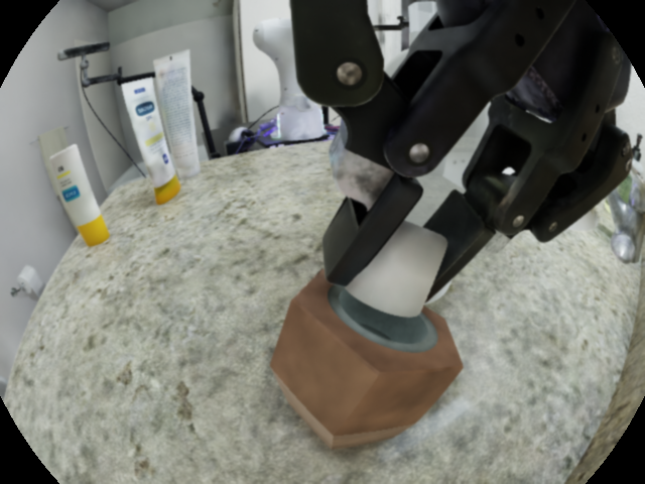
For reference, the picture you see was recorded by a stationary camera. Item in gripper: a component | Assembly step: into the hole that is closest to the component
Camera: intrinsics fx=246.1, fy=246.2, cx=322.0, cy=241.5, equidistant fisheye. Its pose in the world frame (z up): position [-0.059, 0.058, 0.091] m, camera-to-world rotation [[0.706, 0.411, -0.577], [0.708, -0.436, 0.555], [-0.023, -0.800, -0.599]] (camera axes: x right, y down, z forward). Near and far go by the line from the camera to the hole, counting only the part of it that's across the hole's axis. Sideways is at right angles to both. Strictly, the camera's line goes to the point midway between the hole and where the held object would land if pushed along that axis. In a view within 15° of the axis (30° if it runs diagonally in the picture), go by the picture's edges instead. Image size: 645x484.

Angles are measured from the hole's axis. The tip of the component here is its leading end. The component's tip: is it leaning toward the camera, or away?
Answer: toward
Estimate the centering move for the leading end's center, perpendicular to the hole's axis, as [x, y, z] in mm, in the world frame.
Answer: [4.1, -2.4, 1.4]
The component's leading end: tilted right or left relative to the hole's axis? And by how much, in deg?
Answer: 2° right
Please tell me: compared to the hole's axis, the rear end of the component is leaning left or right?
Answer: Left
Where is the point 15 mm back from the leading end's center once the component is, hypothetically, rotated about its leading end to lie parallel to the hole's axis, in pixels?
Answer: (401, 253)
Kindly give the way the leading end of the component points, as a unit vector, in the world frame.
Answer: [0.06, -0.54, -0.84]
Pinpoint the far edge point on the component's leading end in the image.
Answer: (387, 287)
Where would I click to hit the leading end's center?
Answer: (381, 296)
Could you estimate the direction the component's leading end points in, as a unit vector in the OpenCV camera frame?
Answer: [-0.32, 0.93, 0.17]
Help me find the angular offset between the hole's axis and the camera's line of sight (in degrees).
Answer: 66
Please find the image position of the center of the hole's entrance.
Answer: (384, 312)
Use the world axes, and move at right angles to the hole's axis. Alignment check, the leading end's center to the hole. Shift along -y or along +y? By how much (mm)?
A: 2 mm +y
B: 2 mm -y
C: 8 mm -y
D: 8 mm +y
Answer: B
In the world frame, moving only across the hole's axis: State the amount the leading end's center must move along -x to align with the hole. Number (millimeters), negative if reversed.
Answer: -4
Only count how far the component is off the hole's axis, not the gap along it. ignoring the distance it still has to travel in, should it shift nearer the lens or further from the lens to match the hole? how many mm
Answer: nearer the lens, 4 mm
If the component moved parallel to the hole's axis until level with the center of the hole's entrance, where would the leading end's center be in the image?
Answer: (378, 303)
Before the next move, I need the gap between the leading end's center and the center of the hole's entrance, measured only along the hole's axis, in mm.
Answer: 3
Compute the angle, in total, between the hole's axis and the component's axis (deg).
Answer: 5
